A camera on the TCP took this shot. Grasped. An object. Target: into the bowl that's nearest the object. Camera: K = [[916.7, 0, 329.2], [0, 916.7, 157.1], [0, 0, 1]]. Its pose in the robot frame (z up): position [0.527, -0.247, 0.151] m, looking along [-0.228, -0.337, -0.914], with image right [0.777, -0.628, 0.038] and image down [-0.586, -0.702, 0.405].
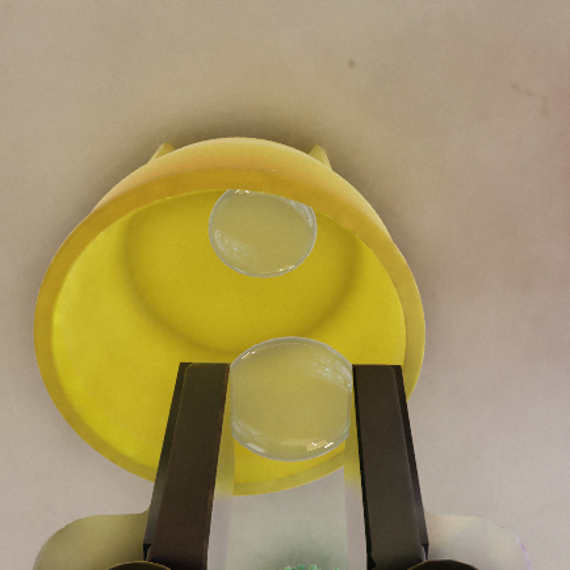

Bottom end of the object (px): (291, 387)
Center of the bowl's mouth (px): (230, 348)
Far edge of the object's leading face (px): (287, 440)
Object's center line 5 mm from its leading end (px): (290, 409)
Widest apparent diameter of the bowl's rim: 353 px
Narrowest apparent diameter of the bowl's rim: 292 px
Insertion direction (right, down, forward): [-0.04, -0.40, 0.91]
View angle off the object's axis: 37.9 degrees
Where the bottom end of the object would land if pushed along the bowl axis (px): (291, 362)
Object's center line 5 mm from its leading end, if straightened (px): (291, 409)

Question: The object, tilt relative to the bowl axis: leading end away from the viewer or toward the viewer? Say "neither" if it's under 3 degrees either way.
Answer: neither

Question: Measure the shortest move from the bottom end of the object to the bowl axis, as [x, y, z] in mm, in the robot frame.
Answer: [-5.3, 8.0, 0.0]

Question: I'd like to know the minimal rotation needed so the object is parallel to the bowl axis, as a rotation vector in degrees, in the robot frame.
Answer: [1, 1, 0]

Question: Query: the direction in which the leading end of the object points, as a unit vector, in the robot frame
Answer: [0.01, -0.01, -1.00]

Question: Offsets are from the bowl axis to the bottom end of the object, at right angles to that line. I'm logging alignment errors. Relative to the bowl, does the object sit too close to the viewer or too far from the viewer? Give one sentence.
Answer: It sits too far from the viewer.

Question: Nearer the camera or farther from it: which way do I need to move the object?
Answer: Nearer the camera.

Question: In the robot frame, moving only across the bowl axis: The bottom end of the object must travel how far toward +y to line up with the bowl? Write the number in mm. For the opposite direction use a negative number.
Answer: 8.0
